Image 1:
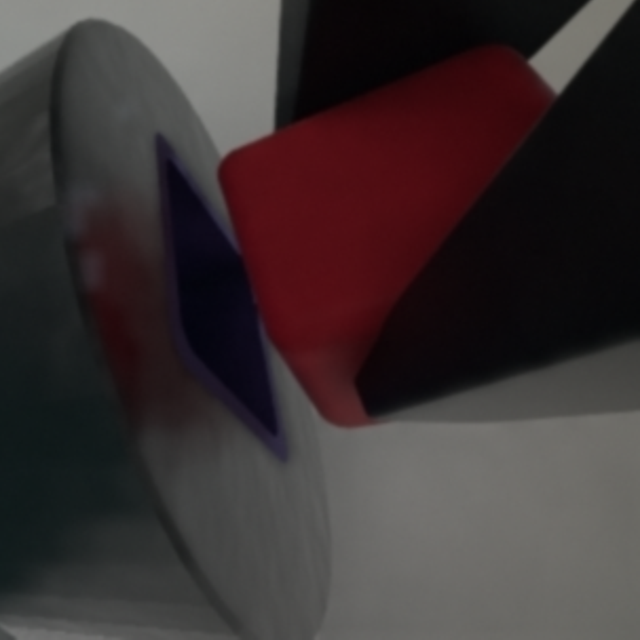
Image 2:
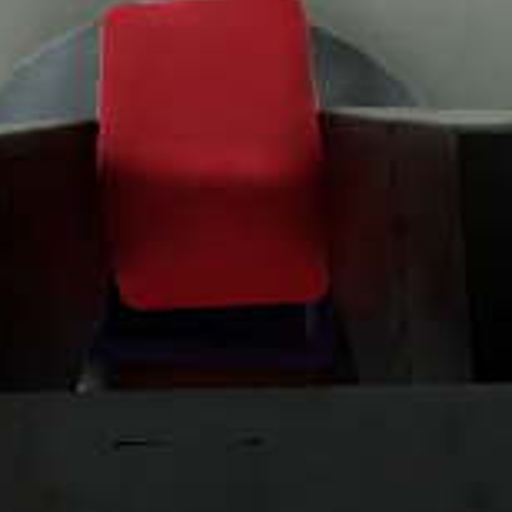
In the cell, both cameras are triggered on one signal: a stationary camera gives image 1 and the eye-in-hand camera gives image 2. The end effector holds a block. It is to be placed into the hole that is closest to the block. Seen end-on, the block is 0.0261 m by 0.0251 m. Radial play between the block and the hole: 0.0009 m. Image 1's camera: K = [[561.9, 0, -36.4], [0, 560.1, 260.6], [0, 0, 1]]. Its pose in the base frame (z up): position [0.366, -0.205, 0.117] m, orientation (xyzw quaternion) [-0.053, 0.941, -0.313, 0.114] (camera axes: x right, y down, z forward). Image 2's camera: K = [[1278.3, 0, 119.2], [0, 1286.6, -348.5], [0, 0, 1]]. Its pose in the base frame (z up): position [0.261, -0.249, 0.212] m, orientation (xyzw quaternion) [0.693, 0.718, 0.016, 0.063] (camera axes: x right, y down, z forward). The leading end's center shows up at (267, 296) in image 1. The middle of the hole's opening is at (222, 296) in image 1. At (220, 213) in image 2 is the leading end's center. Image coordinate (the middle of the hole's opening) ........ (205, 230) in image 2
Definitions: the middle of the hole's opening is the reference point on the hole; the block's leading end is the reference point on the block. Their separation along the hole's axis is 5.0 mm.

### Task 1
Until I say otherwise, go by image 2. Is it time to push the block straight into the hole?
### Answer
No. Swing the block's rear end 5 deg right and 3 deg towards the camera, pivoting on its leading end. Twist it 3 deg clockwise, as seen from its rear end. Shift the block 1.8 mm left. Then guide it straight in.
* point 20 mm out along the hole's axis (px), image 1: (426, 244)
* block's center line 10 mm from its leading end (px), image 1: (369, 267)
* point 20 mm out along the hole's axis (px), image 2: (206, 140)
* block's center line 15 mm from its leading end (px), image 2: (211, 138)
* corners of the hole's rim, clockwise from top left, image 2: (109, 129), (305, 137), (317, 348), (93, 337)
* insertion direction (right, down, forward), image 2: [0.03, 0.80, 0.59]
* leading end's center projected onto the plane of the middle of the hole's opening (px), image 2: (219, 235)
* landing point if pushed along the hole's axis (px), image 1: (223, 306)

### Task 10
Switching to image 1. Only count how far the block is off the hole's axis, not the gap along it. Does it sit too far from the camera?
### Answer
No.

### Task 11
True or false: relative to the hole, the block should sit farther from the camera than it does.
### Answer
True
